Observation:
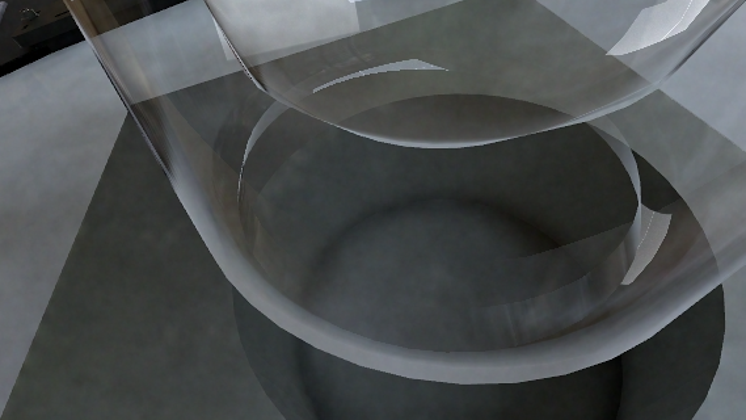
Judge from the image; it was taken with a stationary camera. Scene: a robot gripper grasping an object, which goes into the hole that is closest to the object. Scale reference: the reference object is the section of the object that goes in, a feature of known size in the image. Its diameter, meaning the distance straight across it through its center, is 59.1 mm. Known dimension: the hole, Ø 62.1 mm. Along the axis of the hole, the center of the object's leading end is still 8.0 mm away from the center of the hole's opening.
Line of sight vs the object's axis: 47°
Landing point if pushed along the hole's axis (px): (423, 198)
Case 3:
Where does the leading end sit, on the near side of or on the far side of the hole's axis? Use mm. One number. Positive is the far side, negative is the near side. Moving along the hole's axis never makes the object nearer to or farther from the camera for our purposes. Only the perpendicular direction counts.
5.2
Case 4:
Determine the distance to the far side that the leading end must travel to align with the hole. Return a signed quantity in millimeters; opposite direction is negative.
-5.2
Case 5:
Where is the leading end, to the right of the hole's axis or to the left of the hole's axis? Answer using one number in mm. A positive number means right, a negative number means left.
-0.9
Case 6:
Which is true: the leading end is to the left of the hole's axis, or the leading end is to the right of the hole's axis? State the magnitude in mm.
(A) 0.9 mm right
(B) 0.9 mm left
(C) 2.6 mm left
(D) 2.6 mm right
B
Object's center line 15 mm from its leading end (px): (428, 63)
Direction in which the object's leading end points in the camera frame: [0.11, 0.69, 0.71]
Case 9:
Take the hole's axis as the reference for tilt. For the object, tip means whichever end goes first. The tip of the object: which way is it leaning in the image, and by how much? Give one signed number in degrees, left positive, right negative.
8°
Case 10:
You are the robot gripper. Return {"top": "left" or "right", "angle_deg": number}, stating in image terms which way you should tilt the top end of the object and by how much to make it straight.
{"top": "left", "angle_deg": 8}
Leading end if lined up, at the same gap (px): (429, 191)
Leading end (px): (419, 163)
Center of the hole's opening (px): (432, 225)
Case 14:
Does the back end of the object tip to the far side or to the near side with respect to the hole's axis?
Far side
